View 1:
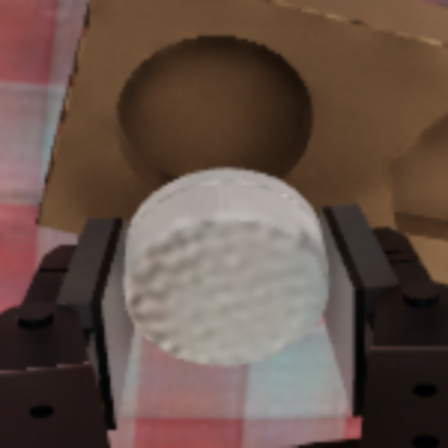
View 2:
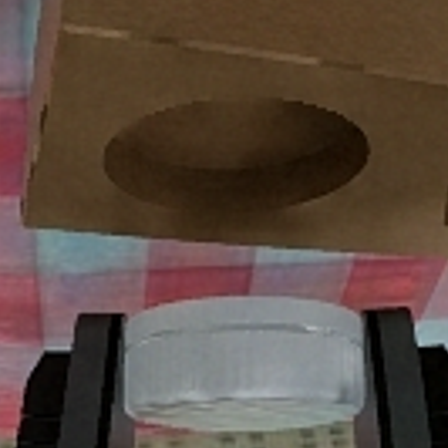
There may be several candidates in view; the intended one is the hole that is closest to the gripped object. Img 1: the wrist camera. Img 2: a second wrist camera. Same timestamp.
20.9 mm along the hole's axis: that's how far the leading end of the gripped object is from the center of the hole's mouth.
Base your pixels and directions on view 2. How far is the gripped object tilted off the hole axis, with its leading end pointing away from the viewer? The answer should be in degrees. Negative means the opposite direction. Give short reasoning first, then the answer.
If it were straight, the gripped object would be seen about 77° from end-on
It's seen about 75° from end-on
Its back end leans 77 - 75 = 2° toward the viewer, so its leading end points away from the viewer
Answer: +2
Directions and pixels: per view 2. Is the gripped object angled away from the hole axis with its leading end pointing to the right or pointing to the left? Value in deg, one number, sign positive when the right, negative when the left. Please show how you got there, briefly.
Leading end at (244, 329)
10 mm back along its center line: (244, 394)
If it were straight, that would be at (245, 395)
The difference has a component of 1.3 px to the left
At about 6.82 px/mm, that's 1.3 / 6.82 = 0.2 mm
Its back end leans asin(0.2 / 10) = 1° that way, so its leading end points to the right
Answer: +1
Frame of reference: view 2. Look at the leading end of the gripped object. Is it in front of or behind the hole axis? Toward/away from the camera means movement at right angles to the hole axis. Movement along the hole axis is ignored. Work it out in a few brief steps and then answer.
View 2: leading end at (244, 329), hole at (236, 164)
View 1: leading end at (224, 249), hole at (214, 124)
Let g be the gap along the axis, d the offset away from view 2's camera, and s the offset to the right in view 2
s ≈ 0.3 mm
In view 2 it looks 24.9 mm out along the axis: 0.91 g + 0.42 d = 24.9
In view 1 it looks 22.9 mm out along the axis: 0.53 g + 0.85 d + 0.02 s = 22.9
Solving: g = 21.0 mm, d = 13.9 mm
Answer: behind
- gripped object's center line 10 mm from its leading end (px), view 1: (226, 284)
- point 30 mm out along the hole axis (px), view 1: (222, 220)
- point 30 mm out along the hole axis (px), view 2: (243, 373)
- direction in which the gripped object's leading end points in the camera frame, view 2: [0.04, -0.88, 0.48]
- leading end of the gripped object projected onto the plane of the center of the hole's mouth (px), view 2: (239, 201)
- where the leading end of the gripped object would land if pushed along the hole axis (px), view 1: (219, 183)
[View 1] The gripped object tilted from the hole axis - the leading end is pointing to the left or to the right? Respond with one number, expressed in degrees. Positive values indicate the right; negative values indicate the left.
+1
